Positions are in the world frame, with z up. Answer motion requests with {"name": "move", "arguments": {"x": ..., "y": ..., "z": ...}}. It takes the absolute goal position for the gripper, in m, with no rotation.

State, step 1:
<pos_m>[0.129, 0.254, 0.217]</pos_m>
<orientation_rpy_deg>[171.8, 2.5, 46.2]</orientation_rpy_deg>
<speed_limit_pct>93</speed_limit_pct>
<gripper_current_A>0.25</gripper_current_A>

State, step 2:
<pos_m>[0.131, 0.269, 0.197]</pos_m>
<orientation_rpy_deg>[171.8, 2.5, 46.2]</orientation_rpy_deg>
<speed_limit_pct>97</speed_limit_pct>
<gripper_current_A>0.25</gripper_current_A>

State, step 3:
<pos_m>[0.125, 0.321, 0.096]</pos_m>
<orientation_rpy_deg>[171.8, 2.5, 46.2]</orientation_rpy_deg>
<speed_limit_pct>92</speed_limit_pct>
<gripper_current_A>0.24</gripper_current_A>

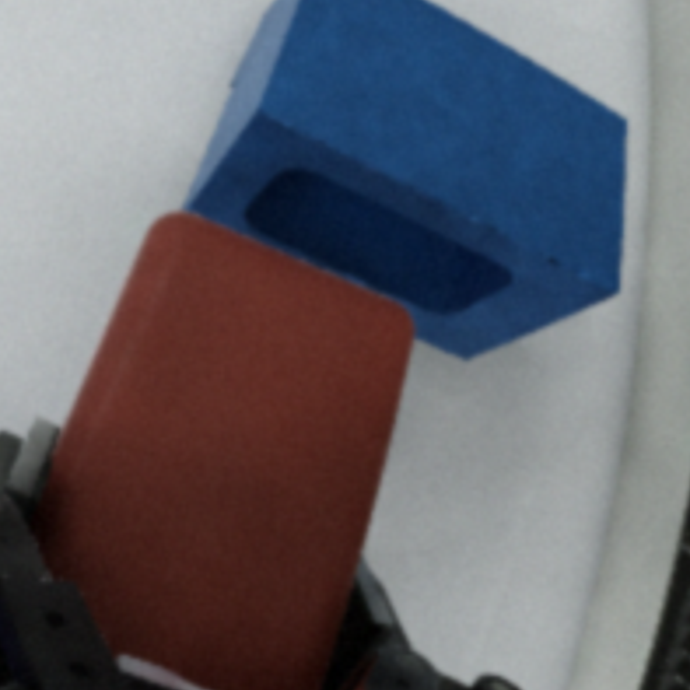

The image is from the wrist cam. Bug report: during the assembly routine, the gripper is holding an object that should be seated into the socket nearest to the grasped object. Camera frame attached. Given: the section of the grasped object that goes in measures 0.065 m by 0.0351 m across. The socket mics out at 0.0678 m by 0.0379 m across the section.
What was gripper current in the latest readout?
0.24 A
